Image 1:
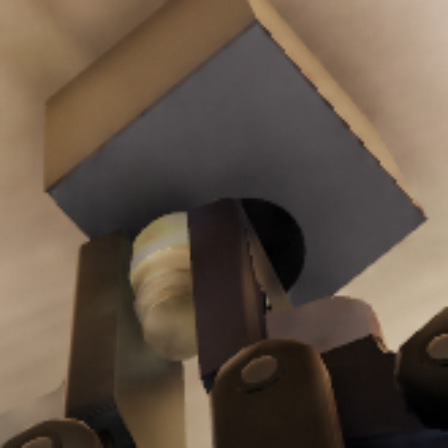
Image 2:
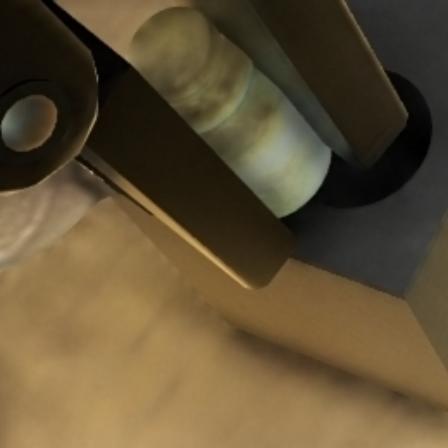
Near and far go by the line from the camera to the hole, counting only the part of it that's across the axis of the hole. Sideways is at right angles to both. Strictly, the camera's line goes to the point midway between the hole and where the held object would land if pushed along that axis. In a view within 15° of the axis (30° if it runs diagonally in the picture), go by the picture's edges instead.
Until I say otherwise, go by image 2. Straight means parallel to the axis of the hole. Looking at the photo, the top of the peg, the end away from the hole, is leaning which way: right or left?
left

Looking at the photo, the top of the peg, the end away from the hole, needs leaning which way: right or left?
right

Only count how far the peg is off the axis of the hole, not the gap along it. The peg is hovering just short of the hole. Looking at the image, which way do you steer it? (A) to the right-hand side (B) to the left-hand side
A

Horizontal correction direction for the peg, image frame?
right

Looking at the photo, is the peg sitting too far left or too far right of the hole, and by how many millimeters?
Too far left, 8.4 mm
